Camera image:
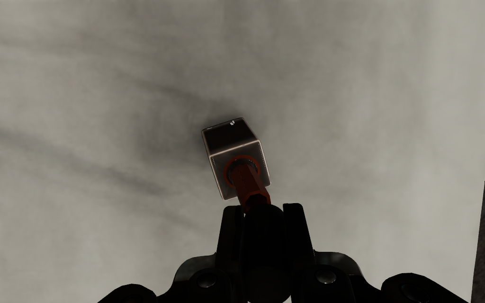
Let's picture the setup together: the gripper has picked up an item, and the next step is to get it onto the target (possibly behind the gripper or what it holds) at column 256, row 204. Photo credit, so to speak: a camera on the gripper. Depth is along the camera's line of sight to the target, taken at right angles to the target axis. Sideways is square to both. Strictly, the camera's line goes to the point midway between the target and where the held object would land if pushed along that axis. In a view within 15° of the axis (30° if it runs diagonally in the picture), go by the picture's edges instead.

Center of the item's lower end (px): [265, 221]
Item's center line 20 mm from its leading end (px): [265, 255]
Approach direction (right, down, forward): [-0.19, -0.34, 0.92]
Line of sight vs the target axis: 31°
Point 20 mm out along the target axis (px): [269, 230]
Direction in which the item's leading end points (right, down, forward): [0.05, -0.41, 0.91]
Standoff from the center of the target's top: 7 mm
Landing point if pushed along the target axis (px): [261, 213]

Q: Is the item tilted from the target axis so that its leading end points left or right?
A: Right

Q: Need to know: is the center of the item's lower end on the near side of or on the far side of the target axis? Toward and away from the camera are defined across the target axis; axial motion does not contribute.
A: Far side

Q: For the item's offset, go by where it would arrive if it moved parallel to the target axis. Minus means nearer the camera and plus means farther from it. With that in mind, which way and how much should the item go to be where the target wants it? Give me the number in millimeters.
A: -5 mm
